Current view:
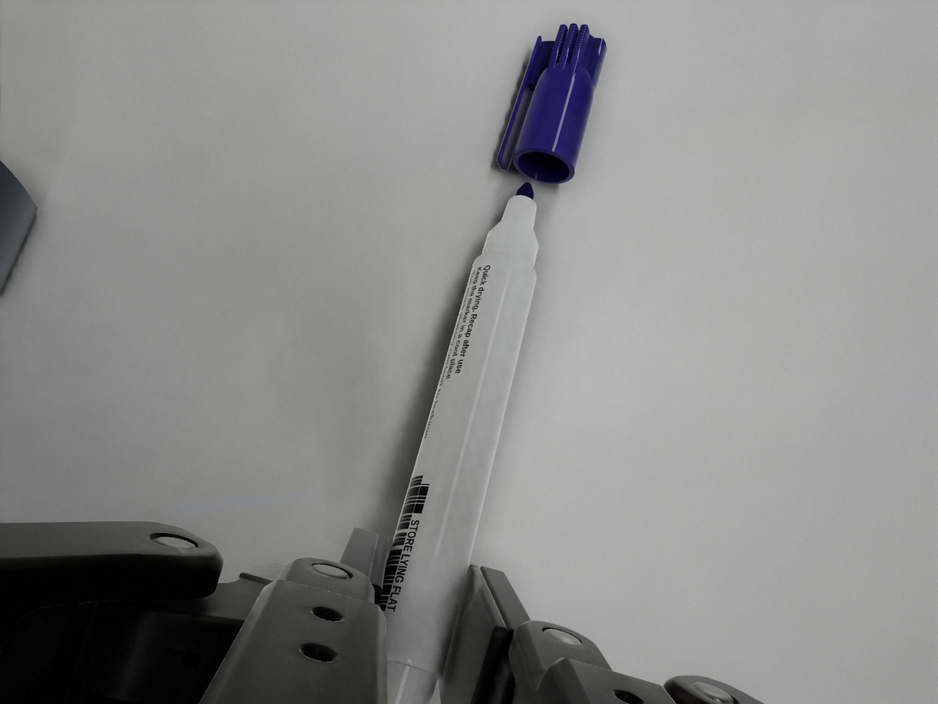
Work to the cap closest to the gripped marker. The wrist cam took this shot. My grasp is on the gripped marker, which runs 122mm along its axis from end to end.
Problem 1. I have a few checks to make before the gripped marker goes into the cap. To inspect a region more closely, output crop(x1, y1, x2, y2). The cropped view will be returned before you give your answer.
crop(440, 100, 610, 270)
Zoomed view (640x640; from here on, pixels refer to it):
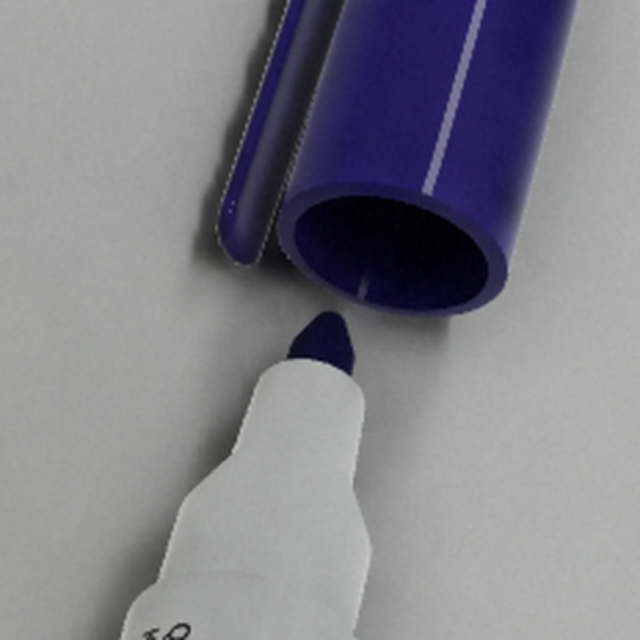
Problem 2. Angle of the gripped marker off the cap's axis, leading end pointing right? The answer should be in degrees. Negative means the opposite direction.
-1
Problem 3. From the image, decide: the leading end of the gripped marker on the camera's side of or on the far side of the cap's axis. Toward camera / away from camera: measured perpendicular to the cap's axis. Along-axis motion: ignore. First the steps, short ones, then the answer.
Leading end at (332, 316), cap at (390, 254)
Gap along the axis ≈ 4.1 mm
Pushed straight in, it lands at (347, 263)
Its miss has a component of 20.0 px away from the camera
Scale that way ≈ 7.86 px/mm
Offset = 20.0 / 7.86 = 2.5 mm
Answer: far side
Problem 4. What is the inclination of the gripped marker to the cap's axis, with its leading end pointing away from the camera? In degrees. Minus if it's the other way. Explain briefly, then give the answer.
If it were straight, the gripped marker would be seen about 61° from end-on
It's seen about 46° from end-on
Its tail end leans 61 - 46 = 15° towards the camera, so its leading end points away from the camera
Answer: 15
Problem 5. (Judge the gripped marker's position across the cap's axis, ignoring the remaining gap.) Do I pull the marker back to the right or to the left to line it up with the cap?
right
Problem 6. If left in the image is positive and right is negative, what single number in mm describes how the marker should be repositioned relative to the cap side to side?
-2.6 mm
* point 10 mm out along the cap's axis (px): (352, 387)
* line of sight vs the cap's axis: 60°
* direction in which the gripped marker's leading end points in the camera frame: [0.23, -0.83, 0.50]
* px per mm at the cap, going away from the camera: 8.0
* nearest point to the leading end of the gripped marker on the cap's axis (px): (375, 308)
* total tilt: 15°
